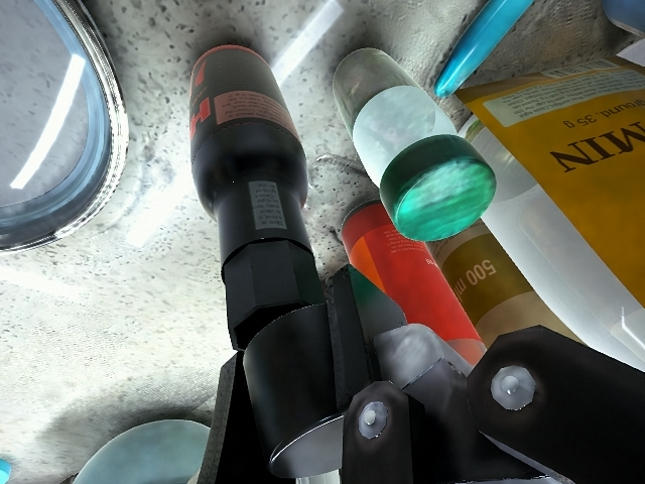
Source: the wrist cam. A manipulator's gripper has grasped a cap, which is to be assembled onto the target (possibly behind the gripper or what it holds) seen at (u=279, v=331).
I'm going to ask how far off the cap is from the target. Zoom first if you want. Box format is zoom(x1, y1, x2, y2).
zoom(140, 194, 430, 484)
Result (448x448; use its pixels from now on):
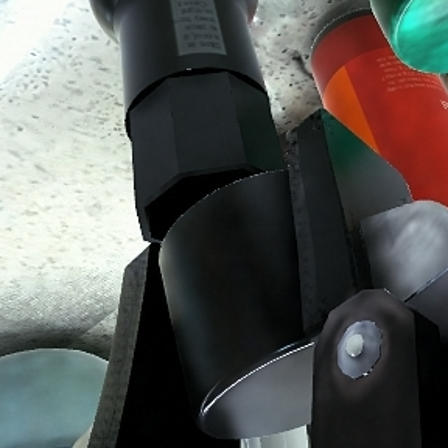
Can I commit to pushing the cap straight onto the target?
Not yet. Tilt the cap's back end 5 degrees to the left, pivoting on its leading end. Move the cap 7 mm to the left and 4 mm further from the camera. Then guide it straight on.
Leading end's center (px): (259, 235)
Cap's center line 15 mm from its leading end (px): (287, 320)
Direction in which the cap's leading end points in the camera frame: [-0.30, -0.66, 0.69]
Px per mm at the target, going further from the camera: 3.0
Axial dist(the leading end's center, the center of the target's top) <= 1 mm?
No
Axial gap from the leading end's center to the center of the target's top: 9 mm
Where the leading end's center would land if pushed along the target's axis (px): (250, 192)
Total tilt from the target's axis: 5 degrees
